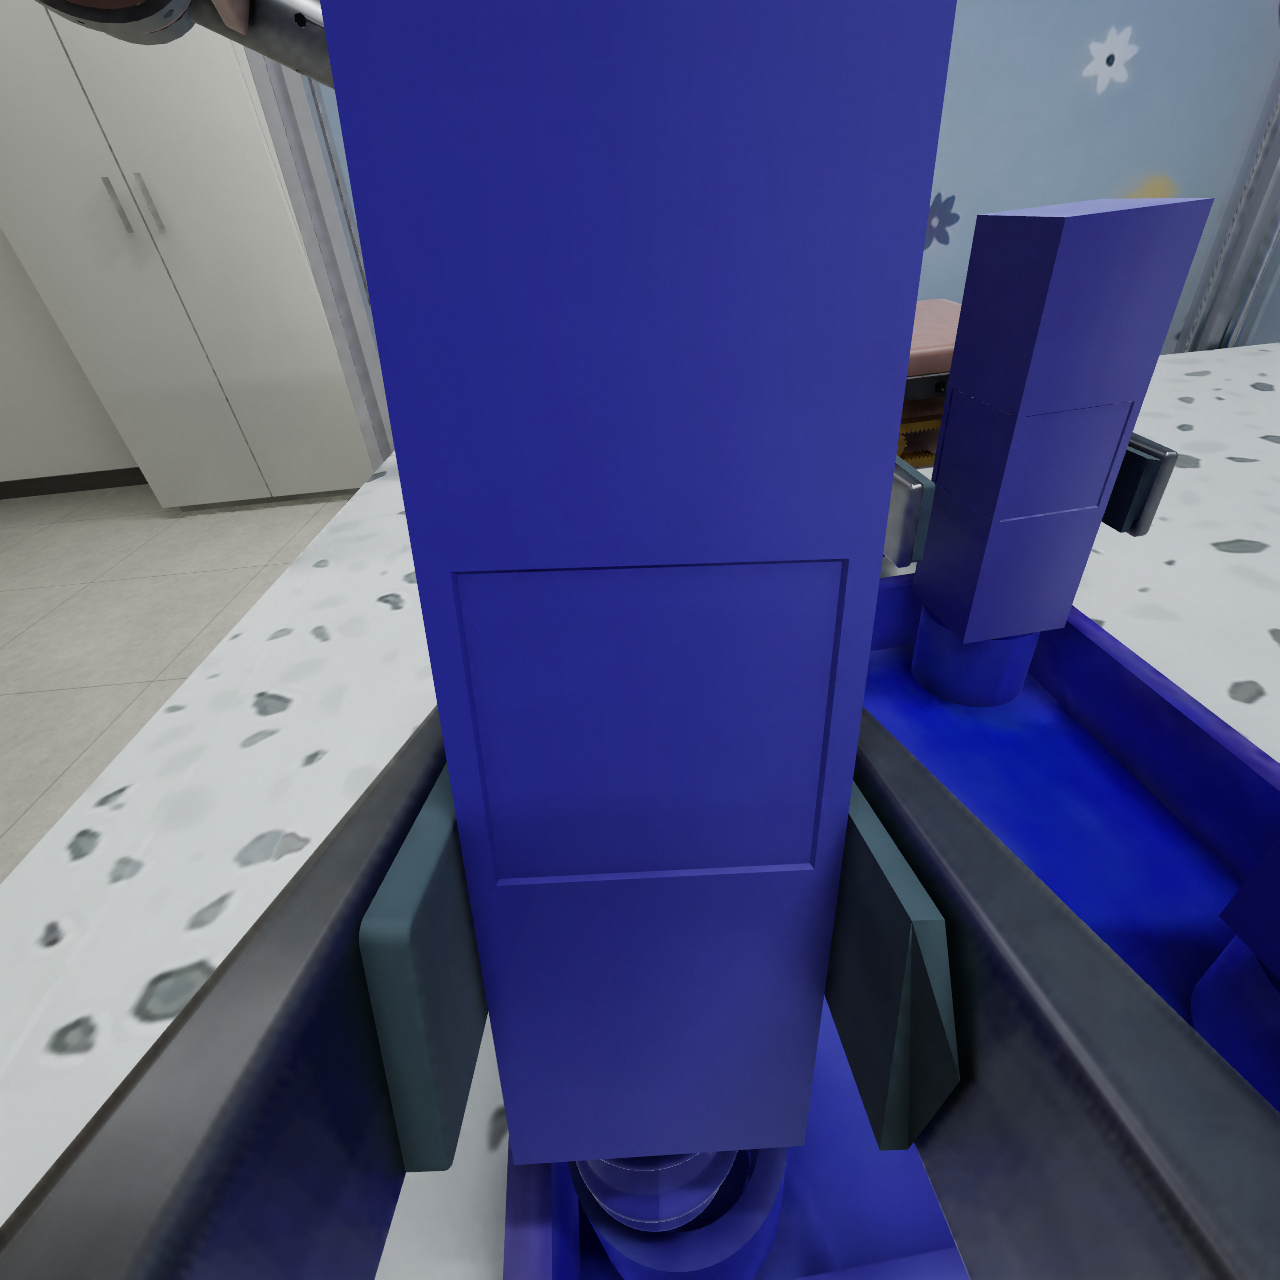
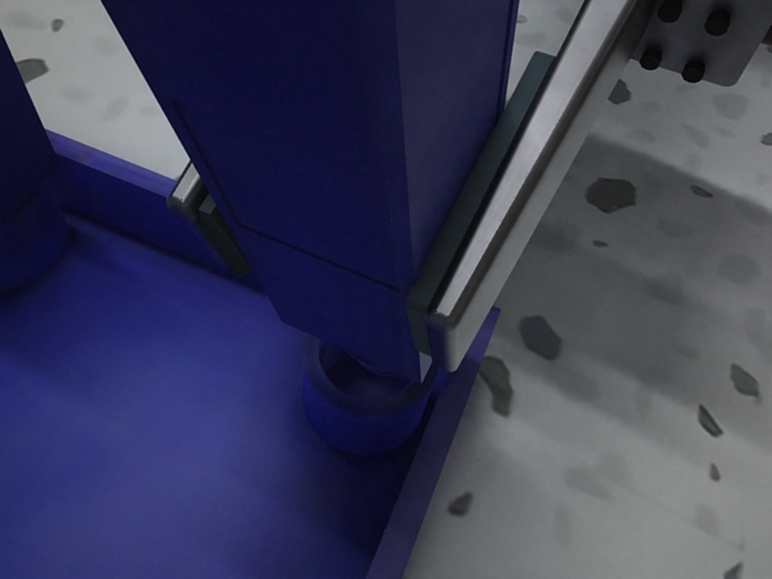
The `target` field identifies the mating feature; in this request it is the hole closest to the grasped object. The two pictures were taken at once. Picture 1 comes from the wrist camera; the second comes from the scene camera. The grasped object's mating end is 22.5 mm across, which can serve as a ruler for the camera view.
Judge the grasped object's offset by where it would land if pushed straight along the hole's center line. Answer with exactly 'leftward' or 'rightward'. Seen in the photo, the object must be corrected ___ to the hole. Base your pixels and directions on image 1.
rightward

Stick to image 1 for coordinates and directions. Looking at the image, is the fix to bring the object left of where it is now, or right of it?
The fix is to bring it right.

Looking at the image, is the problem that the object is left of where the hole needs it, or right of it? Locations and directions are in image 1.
It's left of it.

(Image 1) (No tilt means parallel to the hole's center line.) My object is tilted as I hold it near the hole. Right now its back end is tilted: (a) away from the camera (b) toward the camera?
a

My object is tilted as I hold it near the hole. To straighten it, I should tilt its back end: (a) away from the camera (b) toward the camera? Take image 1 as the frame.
b

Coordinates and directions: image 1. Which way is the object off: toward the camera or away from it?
Toward the camera, 3.2 mm.

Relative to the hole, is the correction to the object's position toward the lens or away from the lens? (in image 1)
Away from the lens

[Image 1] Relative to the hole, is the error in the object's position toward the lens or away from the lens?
Toward the lens

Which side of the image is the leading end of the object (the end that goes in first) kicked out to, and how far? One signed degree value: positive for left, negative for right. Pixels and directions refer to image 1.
7.1°
